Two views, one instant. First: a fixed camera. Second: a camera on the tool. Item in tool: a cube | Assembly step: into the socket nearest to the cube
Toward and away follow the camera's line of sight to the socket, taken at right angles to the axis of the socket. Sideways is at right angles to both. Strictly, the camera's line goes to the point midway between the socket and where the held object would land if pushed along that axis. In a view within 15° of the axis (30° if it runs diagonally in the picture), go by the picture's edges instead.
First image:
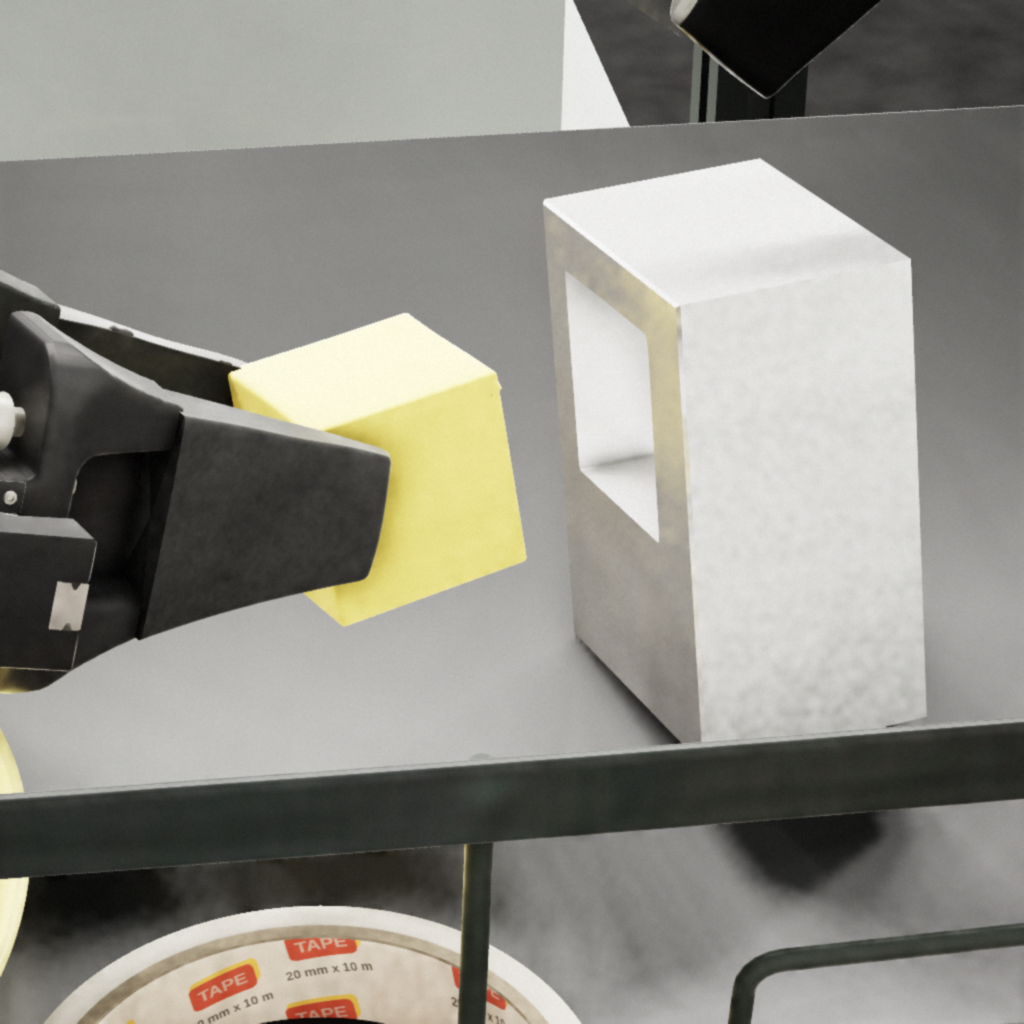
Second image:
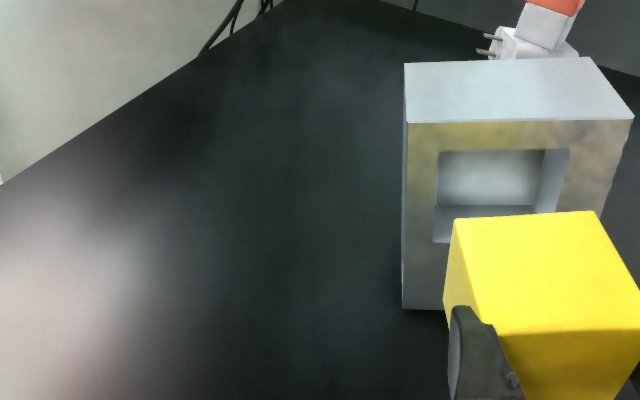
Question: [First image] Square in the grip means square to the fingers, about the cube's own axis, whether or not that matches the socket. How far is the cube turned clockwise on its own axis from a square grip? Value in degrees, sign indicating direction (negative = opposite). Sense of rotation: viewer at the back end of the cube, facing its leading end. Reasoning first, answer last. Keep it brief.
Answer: Across its leading end, its midline runs from [452, 339] to [484, 526]
Square in the fingers, that would run from [453, 340] to [483, 526]
So it's rolled about 1° counterclockwise
Final answer: -1
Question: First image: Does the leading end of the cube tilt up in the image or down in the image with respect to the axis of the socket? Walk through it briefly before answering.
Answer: Leading end at [468, 434]
10 mm back along its center line: [415, 452]
If it were straight, that would be at [411, 446]
The difference has a component of 7.4 px down in the image
At about 6.04 px/mm, that's 7.4 / 6.04 = 1.2 mm
Its back end leans asin(1.2 / 10) = 7° that way, so its leading end points up in the image
Final answer: Up
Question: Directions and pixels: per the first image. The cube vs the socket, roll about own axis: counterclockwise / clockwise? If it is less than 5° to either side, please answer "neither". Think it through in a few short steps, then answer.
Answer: Across its leading end, its midline runs from [452, 339] to [484, 526]
Matched to the socket, that would run from [452, 339] to [484, 527]
So it's rolled about 1° clockwise
Final answer: neither
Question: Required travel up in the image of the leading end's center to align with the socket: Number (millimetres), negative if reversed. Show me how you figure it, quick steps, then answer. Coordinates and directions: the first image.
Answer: Leading end at [468, 434], socket at [611, 404]
Gap along the axis ≈ 25.8 mm
Pushed straight in, it lands at [612, 404]
Its miss has a component of 0.1 px up in the image
Scale that way ≈ 5.94 px/mm
Offset = 0.1 / 5.94 = 0.0 mm
Final answer: 0.0
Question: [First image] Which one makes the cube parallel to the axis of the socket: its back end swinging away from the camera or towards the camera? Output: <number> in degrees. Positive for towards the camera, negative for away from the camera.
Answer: -4
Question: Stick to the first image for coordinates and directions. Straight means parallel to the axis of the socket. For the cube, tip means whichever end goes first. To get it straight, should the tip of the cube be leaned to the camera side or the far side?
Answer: Lean it 4° to the camera side.
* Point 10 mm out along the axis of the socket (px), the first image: [556, 416]
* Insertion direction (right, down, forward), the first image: [0.93, -0.20, 0.29]
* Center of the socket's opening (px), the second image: [495, 199]
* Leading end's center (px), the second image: [511, 257]
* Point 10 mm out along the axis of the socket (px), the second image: [501, 220]
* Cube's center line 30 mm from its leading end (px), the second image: [548, 358]
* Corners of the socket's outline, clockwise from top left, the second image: [437, 149], [572, 148], [547, 244], [431, 242]
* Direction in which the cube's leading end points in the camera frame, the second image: [0.00, -0.68, 0.73]
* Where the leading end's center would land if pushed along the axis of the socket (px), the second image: [496, 199]
